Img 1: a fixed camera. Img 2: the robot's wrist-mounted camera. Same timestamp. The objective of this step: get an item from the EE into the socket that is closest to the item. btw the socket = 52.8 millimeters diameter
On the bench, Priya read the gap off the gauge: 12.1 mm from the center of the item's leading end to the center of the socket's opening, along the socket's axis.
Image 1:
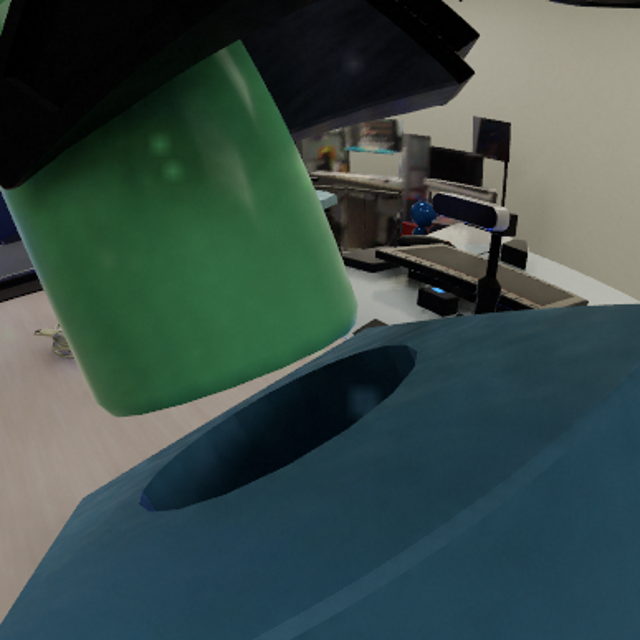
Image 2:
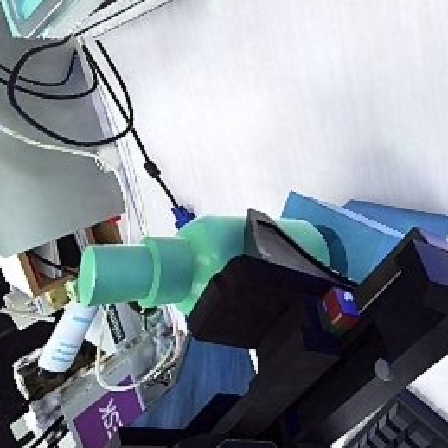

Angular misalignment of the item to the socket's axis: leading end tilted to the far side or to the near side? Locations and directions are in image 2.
far side

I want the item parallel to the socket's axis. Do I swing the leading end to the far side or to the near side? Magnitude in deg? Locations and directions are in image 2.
near side, 7°

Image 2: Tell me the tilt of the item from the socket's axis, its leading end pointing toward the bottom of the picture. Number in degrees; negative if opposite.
-9

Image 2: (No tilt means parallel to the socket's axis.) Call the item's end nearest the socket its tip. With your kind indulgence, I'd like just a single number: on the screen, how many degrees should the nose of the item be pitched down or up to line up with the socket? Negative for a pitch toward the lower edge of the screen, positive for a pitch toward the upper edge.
-9°
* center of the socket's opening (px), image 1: [272, 418]
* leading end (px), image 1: [229, 360]
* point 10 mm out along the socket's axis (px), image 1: [243, 367]
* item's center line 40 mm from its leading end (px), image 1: [139, 150]
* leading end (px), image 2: [299, 259]
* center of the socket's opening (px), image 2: [313, 267]
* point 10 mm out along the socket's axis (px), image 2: [300, 265]
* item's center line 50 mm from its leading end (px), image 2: [229, 265]
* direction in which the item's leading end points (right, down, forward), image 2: [0.72, 0.12, 0.68]
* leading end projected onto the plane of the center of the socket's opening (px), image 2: [313, 262]
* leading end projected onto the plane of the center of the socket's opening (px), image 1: [264, 419]
